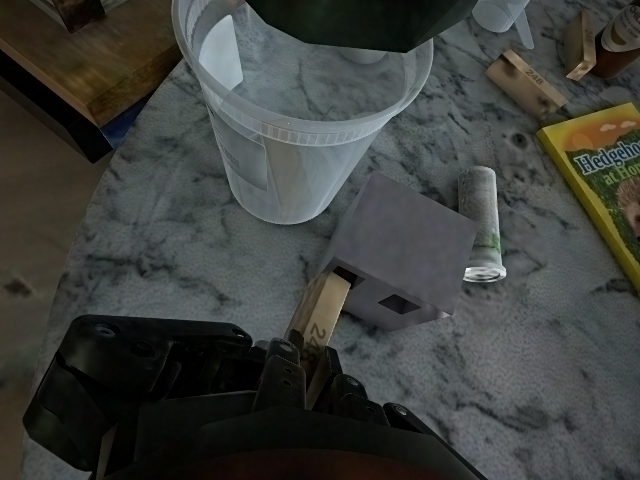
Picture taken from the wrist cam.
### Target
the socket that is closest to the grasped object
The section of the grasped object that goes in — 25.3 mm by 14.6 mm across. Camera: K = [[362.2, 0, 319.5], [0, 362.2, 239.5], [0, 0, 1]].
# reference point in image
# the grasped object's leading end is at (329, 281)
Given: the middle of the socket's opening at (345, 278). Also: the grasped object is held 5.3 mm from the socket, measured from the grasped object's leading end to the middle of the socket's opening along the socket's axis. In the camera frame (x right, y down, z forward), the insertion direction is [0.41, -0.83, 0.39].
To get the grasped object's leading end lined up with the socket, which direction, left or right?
right
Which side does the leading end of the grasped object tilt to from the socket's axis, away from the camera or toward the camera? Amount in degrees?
away, 6°
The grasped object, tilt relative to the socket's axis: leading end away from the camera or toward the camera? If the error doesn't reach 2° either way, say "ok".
away
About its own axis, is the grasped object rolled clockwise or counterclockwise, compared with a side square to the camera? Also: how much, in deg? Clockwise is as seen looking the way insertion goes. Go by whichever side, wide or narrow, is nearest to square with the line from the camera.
clockwise, 21°
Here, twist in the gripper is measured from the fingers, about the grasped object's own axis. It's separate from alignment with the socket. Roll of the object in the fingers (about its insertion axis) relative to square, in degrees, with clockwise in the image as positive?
14°
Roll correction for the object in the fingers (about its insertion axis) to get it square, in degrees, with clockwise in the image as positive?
-14°
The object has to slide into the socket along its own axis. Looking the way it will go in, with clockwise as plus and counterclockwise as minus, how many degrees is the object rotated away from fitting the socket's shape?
+15°
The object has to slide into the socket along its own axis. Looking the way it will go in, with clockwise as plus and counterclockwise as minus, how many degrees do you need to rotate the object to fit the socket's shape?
-15°
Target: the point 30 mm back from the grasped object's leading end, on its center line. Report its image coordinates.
(307, 331)
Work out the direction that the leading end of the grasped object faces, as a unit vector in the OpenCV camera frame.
[0.39, -0.79, 0.48]
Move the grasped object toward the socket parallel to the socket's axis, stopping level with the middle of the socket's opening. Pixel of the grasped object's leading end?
(333, 272)
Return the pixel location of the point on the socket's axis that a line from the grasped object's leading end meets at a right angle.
(341, 286)
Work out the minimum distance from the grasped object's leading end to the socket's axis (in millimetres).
7.2 mm
